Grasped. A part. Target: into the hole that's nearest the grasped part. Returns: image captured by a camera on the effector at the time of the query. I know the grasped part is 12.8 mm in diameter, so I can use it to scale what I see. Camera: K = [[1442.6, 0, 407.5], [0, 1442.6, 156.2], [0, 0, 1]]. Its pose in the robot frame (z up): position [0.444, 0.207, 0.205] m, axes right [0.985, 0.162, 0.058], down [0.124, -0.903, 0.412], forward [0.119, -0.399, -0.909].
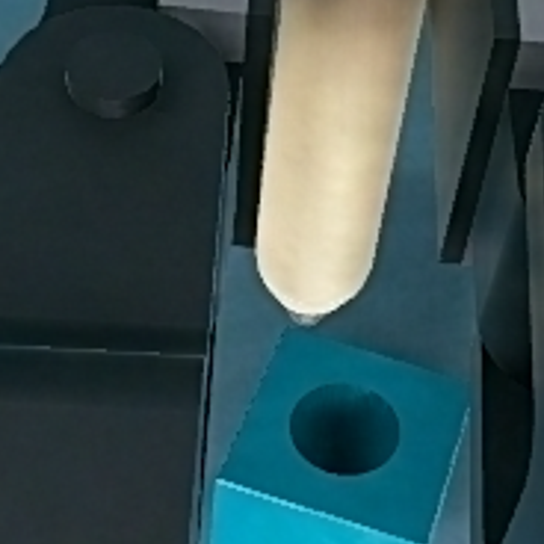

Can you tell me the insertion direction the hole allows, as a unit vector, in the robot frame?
[0.03, -0.94, -0.33]
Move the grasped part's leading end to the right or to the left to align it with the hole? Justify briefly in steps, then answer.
Leading end at x=306, y=314, hole at x=345, y=428
Gap along the axis ≈ 24.5 mm
Pushed straight in, it lands at x=288, y=438
Its miss has a component of 54.0 px to the left
Scale that way ≈ 7.81 px/mm
Offset = 54.0 / 7.81 = 6.9 mm
Answer: right
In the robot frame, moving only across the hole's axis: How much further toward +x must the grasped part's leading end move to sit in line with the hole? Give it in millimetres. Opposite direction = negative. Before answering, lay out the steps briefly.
Move to the right ≈ 6.9 mm, along [1.00, 0.00, 0.09]
Move further from the camera ≈ 2.9 mm, along [0.09, 0.34, -0.94]
x: 6.9 × 1.0 + 2.9 × 0.09 = 7.2 mm
Answer: 7.2
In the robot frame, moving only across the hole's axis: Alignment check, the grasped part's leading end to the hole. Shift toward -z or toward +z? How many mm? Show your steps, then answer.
Move to the right ≈ 6.9 mm, along [1.00, 0.00, 0.09]
Move further from the camera ≈ 2.9 mm, along [0.09, 0.34, -0.94]
z: 6.9 × 0.09 + 2.9 × -0.94 = -2.1 mm
Answer: -z, 2.1 mm
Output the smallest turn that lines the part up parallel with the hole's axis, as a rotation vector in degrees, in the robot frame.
[-9, 0, 0]
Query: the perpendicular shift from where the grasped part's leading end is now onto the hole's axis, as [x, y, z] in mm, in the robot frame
[7.1, 1.0, -2.0]
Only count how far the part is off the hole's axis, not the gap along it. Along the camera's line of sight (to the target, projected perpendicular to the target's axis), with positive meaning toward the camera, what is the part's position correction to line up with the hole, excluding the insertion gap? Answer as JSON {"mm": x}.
{"mm": -2.9}
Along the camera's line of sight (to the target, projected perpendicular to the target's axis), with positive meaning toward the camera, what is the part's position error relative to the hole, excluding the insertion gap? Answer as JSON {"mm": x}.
{"mm": 2.9}
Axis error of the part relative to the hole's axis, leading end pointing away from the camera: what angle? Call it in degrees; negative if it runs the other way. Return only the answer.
9
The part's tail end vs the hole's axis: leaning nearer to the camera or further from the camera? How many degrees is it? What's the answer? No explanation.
nearer, 9 degrees
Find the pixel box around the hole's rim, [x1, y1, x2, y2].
[289, 383, 400, 475]
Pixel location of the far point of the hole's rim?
x=351, y=383
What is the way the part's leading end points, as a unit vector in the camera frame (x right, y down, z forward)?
[-0.13, 0.60, 0.79]
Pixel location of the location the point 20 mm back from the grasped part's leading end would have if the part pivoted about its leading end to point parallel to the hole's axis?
x=322, y=193
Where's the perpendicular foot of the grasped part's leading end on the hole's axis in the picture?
x=367, y=305
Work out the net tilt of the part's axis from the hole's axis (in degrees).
9 degrees
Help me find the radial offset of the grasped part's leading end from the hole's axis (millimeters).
7.5 mm
